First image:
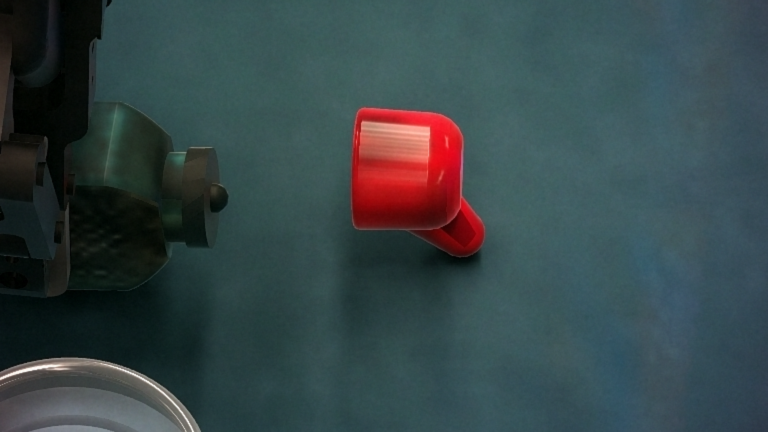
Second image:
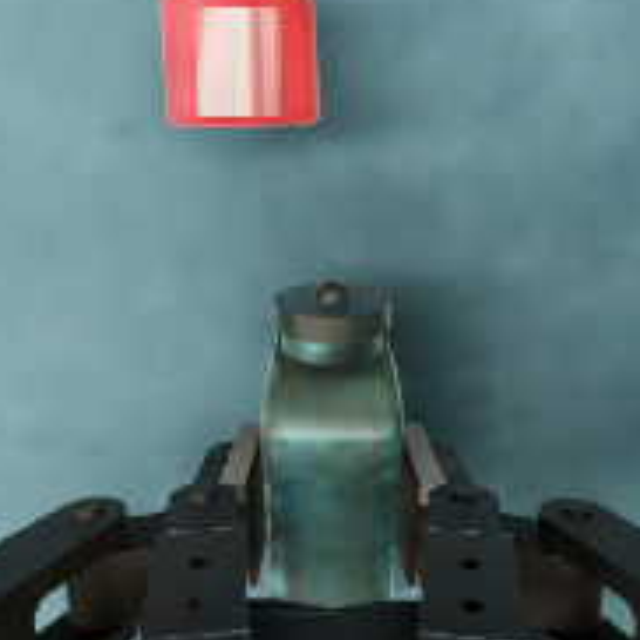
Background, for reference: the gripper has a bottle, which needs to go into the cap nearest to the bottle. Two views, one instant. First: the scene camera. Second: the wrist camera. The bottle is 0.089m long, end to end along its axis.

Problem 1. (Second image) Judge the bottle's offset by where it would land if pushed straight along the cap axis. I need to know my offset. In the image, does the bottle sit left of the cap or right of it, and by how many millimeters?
Right of it, 16 mm

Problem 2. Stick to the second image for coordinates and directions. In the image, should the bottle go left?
Yes

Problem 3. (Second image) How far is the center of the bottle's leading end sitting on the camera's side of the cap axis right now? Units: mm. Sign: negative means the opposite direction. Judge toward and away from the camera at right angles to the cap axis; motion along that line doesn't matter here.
+9

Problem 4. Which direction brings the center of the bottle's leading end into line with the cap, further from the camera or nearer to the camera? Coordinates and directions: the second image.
Further

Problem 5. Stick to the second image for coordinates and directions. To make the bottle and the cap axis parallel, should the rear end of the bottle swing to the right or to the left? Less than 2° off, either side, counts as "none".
none

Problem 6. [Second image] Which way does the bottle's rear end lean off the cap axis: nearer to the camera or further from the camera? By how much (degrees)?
Further, 3°

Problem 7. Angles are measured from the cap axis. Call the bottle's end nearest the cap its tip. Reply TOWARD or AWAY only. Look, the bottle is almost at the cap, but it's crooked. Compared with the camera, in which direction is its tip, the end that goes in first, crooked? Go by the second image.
TOWARD
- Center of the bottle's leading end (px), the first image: [228, 198]
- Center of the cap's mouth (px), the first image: [355, 168]
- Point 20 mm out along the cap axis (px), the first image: [270, 165]
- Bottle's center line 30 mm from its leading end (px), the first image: [100, 196]
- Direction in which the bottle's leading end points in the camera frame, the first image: [0.99, 0.02, -0.10]
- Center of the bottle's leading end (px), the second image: [332, 279]
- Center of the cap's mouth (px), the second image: [244, 124]
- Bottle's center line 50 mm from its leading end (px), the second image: [331, 492]
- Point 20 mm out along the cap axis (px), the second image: [250, 233]
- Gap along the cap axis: 28 mm
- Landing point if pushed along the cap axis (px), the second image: [331, 124]
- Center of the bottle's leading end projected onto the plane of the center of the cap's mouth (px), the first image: [349, 203]

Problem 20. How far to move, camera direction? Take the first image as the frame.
16 mm away from the camera.

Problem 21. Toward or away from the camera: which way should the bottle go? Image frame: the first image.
Away from the camera
